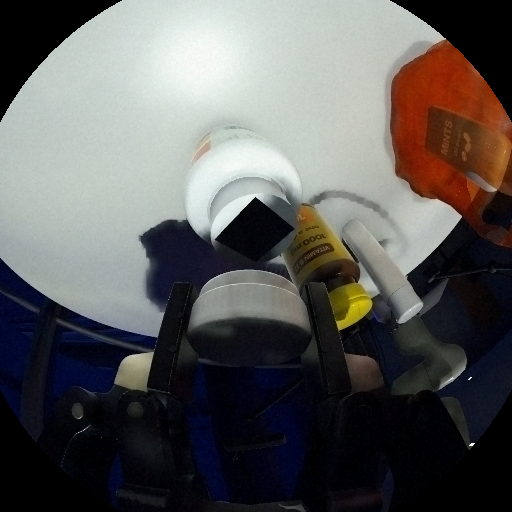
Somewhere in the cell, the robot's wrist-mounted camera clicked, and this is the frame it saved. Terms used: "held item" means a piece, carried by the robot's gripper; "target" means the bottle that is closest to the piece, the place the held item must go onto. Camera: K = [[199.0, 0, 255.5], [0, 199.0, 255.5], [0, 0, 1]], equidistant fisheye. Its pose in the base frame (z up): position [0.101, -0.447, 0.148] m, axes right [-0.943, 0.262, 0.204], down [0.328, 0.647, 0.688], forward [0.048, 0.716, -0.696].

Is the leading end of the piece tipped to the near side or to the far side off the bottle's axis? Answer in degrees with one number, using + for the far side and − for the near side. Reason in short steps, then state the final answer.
If it were straight, the piece would be seen about 59° from end-on
It's seen about 55° from end-on
Its tail end leans 59 - 55 = 4° to the near side, so its leading end points to the far side
Final answer: 4

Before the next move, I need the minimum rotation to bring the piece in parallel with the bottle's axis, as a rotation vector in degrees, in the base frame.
[-6, -10, 0]

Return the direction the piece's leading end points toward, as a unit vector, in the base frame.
[-0.17, 0.11, -0.98]

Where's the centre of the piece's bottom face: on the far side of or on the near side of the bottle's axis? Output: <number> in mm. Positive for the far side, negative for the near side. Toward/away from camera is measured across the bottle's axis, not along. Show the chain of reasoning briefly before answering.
Leading end at (249, 305), bottle at (255, 233)
Gap along the axis ≈ 17.7 mm
Pushed straight on, it lands at (241, 269)
Its miss has a component of 30.5 px to the far side
Scale that way ≈ 1.86 px/mm
Offset = 30.5 / 1.86 = 16.4 mm
Final answer: 16.4

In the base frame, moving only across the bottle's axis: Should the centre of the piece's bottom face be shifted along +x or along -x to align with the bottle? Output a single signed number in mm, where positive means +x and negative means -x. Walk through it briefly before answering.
Move right ≈ 8.5 mm, along [-0.99, 0.11, 0.00]
Move to the far side ≈ -16.4 mm, along [0.11, 0.99, 0.00]
x: 8.5 × -0.99 + -16.4 × 0.11 = -10.2 mm
Final answer: -10.2

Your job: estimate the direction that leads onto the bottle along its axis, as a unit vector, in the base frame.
[0.00, 0.00, -1.00]

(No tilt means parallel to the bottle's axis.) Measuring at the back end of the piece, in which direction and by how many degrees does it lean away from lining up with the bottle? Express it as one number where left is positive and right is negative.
+11°

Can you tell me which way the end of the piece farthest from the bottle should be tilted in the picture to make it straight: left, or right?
Right
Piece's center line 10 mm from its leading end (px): (249, 329)
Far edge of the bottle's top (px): (261, 263)
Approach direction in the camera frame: [-0.20, -0.69, 0.70]
